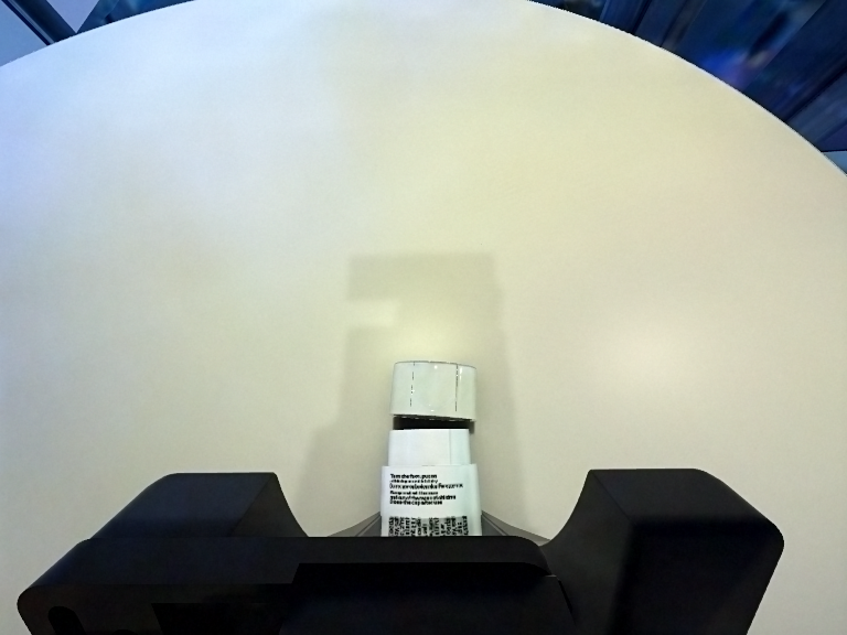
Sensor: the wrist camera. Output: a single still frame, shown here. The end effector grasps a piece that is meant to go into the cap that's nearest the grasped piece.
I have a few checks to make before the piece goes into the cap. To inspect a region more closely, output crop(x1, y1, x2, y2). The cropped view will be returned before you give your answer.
crop(320, 380, 510, 570)
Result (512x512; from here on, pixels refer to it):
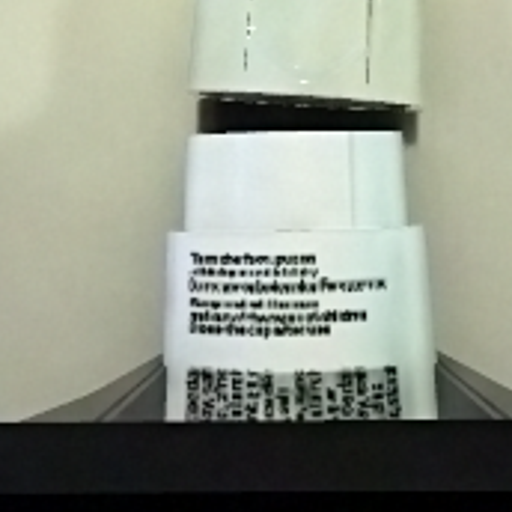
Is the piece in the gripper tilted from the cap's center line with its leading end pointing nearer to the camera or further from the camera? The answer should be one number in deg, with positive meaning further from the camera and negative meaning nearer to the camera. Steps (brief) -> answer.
If it were straight, the piece would be seen about 89° from end-on
It's seen about 87° from end-on
Its back end leans 89 - 87 = 2° nearer to the camera, so its leading end points further from the camera
=> 2
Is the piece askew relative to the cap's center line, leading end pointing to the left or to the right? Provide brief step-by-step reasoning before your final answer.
Leading end at [294, 135]
30 mm back along its center line: [299, 323]
If it were straight, that would be at [284, 321]
The difference has a component of 14.4 px to the right
At about 5.82 px/mm, that's 14.4 / 5.82 = 2.5 mm
Its back end leans asin(2.5 / 30) = 5° that way, so its leading end points to the left
=> left
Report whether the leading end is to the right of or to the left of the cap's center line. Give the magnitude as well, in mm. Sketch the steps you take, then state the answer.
Leading end at [294, 135], cap at [304, 100]
Gap along the axis ≈ 6.5 mm
Pushed straight in, it lands at [296, 99]
Its miss has a component of 8.2 px to the left
Scale that way ≈ 5.22 px/mm
Offset = 8.2 / 5.22 = 1.6 mm
=> 1.6 mm left
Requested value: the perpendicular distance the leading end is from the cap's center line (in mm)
2.4
